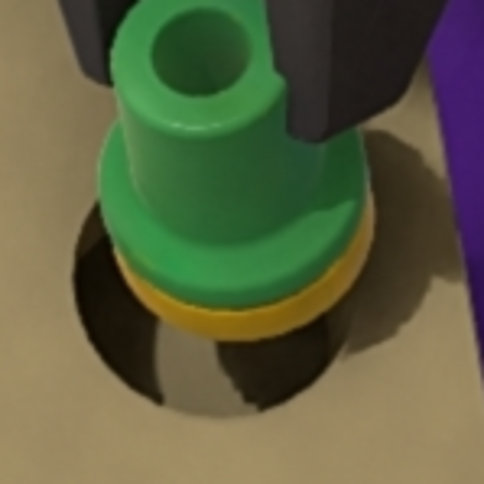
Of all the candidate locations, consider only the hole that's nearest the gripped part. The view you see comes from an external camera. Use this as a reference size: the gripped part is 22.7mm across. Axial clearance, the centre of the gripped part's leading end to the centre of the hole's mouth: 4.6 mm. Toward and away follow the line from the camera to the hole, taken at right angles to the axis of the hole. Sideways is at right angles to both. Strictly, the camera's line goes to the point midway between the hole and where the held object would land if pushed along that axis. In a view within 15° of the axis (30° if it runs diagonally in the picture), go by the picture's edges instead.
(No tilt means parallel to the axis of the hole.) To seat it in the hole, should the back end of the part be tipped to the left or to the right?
right
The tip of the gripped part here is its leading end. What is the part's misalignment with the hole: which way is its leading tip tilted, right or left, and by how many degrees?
Right, 16 degrees
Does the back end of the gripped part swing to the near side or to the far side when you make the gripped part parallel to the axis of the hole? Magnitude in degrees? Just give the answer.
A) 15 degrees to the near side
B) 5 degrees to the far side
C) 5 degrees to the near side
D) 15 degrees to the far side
C
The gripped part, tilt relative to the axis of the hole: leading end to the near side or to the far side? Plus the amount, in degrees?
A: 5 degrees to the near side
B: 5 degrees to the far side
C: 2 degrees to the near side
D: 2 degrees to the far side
A
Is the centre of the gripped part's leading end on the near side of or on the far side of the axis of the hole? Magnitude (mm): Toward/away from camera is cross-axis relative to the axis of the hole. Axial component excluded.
4.0 mm to the far side
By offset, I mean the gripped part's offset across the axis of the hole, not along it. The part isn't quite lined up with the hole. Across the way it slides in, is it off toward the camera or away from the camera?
away
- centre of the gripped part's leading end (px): (244, 225)
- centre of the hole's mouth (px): (215, 280)
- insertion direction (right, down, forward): [-0.11, 0.28, 0.95]
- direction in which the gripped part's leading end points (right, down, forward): [0.12, 0.43, 0.89]
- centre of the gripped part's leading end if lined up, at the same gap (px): (221, 264)
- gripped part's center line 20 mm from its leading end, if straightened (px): (272, 152)
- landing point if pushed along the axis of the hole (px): (238, 241)
